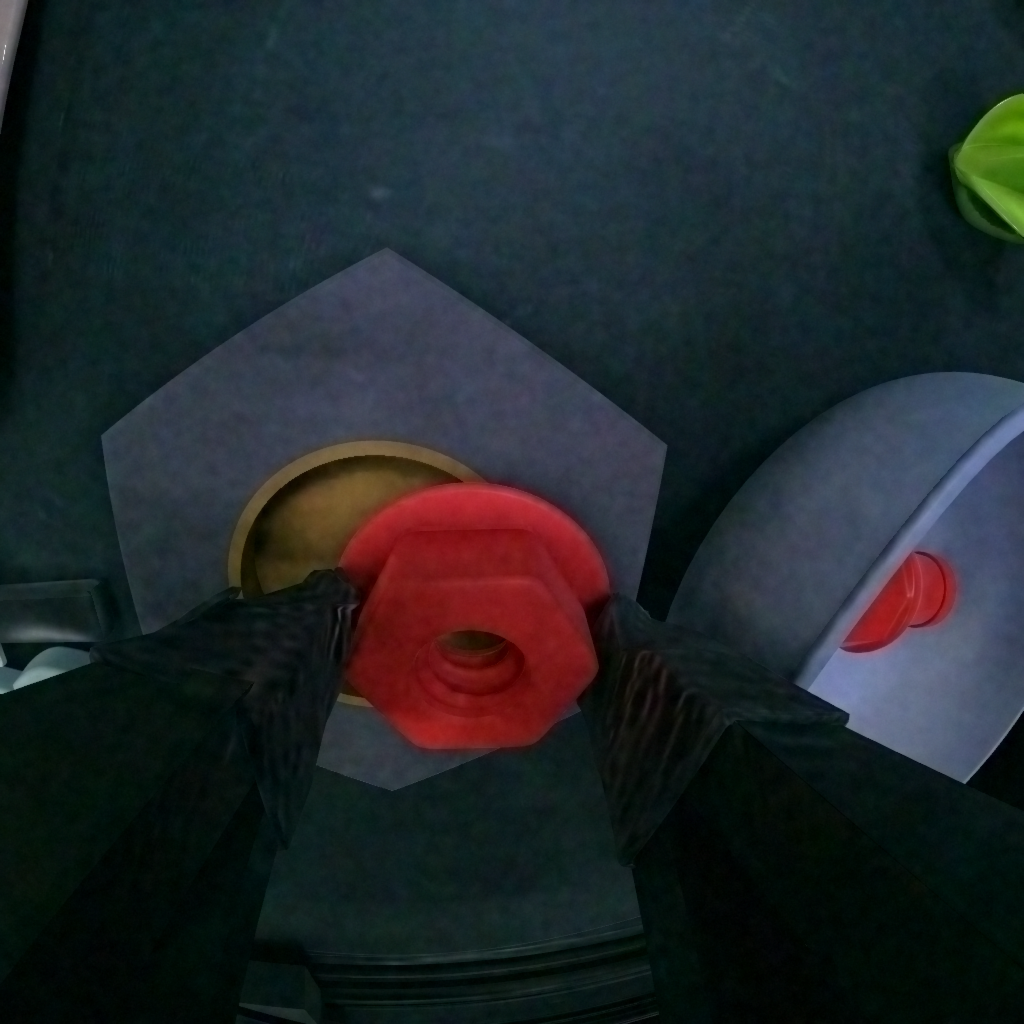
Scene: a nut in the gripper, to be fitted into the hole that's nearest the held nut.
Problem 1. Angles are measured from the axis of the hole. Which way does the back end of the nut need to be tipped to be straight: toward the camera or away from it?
The back end needs to be tipped toward the camera.

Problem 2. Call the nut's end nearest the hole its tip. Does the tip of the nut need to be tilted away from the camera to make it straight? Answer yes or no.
yes
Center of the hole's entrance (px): (379, 593)
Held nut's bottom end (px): (471, 608)
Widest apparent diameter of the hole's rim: 280 px
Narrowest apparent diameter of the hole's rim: 242 px
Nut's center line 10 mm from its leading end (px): (470, 661)
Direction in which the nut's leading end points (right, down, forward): [-0.05, -0.42, 0.91]
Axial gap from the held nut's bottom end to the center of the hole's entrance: 5.5 mm
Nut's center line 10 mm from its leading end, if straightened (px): (483, 658)
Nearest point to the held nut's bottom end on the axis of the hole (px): (377, 616)
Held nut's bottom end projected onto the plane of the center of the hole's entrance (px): (466, 586)
